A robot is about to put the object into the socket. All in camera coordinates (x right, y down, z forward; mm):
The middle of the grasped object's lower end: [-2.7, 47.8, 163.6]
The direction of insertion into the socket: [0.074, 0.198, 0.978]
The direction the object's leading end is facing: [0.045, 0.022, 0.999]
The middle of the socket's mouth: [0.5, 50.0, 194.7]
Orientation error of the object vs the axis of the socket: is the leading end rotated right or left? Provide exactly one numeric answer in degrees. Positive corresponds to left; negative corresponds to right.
1.6
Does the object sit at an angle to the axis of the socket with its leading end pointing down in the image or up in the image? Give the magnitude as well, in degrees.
Up, 10.1°
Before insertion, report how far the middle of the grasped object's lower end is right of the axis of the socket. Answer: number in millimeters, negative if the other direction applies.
-0.9
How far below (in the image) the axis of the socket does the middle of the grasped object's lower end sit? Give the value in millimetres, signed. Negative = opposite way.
4.0
